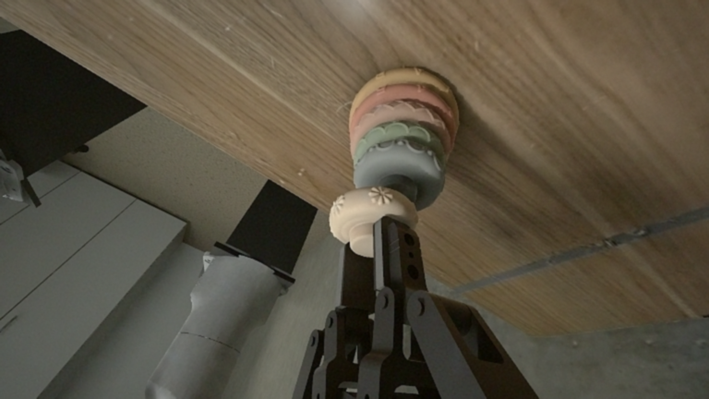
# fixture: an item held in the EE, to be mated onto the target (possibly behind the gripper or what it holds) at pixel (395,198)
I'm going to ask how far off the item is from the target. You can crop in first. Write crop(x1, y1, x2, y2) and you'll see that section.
crop(290, 150, 440, 300)
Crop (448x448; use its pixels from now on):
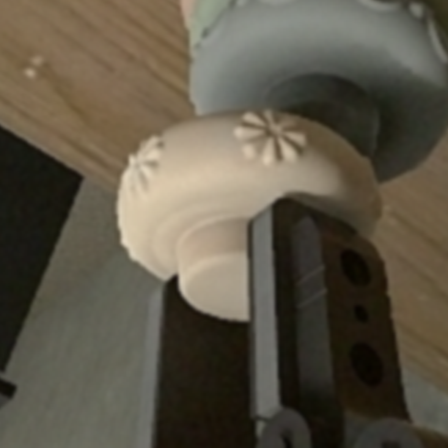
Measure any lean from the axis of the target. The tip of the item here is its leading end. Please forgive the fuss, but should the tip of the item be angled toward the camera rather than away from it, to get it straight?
No
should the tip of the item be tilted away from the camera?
yes
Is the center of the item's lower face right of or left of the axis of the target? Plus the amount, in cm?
1.31 cm left
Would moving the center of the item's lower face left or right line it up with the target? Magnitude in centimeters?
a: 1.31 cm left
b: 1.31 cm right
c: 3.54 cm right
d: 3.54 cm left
b
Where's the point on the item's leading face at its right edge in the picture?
x=358, y=182
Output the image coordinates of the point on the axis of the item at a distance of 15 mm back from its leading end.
x=246, y=239
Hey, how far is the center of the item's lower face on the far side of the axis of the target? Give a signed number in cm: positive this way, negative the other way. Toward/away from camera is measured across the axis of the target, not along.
+0.09
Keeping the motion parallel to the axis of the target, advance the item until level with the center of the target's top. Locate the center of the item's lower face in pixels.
x=254, y=138
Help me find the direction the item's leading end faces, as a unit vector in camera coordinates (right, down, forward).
[0.04, -0.78, 0.62]
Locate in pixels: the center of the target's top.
x=314, y=145
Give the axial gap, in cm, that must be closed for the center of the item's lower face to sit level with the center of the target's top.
1.21 cm
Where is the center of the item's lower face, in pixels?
x=246, y=178
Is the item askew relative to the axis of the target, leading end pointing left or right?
left
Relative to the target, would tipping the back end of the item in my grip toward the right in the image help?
No
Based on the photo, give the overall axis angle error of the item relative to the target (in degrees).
11
